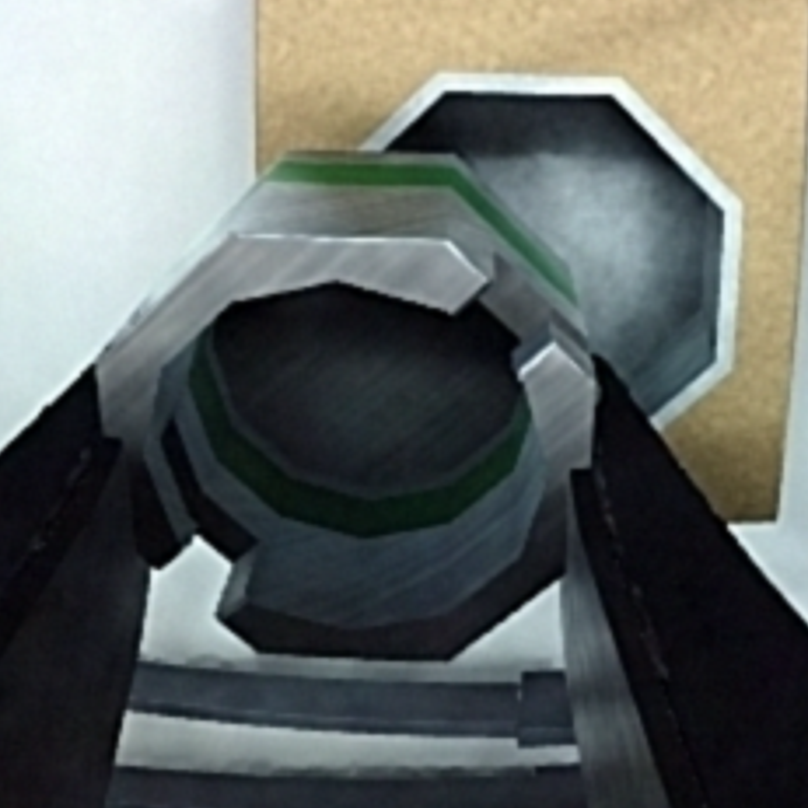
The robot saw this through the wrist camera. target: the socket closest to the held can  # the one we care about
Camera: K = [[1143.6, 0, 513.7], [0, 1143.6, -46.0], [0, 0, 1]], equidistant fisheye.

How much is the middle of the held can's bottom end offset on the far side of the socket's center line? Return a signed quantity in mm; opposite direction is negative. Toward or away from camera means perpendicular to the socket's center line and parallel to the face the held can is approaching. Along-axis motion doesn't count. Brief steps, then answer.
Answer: Leading end at (373, 337), socket at (524, 285)
Gap along the axis ≈ 7.0 mm
Pushed straight in, it lands at (384, 315)
Its miss has a component of 74.8 px farther from the camera
Scale that way ≈ 8.28 px/mm
Offset = 74.8 / 8.28 = 9.0 mm
Answer: 9.0

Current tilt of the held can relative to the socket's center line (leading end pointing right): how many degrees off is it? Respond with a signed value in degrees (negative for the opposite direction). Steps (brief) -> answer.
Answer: Leading end at (373, 337)
30 mm back along its center line: (342, 470)
If it were straight, that would be at (308, 461)
The difference has a component of 34.5 px right
At about 12.09 px/mm, that's 34.5 / 12.09 = 2.9 mm
Its back end leans asin(2.9 / 30) = 6° that way, so its leading end points left
Answer: -6

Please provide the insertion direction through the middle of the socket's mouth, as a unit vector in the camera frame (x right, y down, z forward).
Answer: [0.06, -0.03, 1.00]

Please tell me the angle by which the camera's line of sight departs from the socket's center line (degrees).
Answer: 19

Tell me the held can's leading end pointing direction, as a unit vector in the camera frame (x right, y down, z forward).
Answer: [-0.03, -0.05, 1.00]

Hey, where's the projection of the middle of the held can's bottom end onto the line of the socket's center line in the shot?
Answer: (521, 305)
